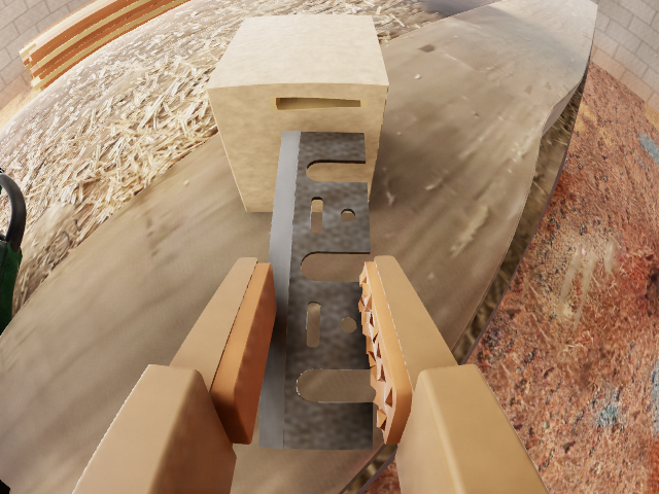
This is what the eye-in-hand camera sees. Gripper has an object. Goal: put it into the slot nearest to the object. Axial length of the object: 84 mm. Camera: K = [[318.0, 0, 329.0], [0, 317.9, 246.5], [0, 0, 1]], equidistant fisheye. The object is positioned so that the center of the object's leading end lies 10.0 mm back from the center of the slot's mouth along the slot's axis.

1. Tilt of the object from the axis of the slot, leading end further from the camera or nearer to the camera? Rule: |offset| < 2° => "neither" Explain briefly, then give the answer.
If it were straight, the object would be seen about 41° from end-on
It's seen about 47° from end-on
Its tail end leans 47 - 41 = 6° further from the camera, so its leading end points nearer to the camera
Answer: Nearer
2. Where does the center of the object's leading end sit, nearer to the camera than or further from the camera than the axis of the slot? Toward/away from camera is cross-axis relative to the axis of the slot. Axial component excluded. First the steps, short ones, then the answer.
Leading end at (322, 133), slot at (318, 103)
Gap along the axis ≈ 10.0 mm
Pushed straight in, it lands at (323, 113)
Its miss has a component of 10.0 px further from the camera
Scale that way ≈ 2.45 px/mm
Offset = 10.0 / 2.45 = 4.1 mm
Answer: Further
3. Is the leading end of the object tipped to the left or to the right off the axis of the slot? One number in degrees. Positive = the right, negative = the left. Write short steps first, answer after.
Leading end at (322, 133)
50 mm back along its center line: (318, 299)
If it were straight, that would be at (316, 293)
The difference has a component of 1.6 px to the right
At about 4.5 px/mm, that's 1.6 / 4.5 = 0.4 mm
Its tail end leans asin(0.4 / 50) = 0° that way
Answer: 0
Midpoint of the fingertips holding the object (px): (316, 286)
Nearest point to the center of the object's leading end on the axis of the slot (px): (317, 122)
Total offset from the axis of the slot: 4.5 mm
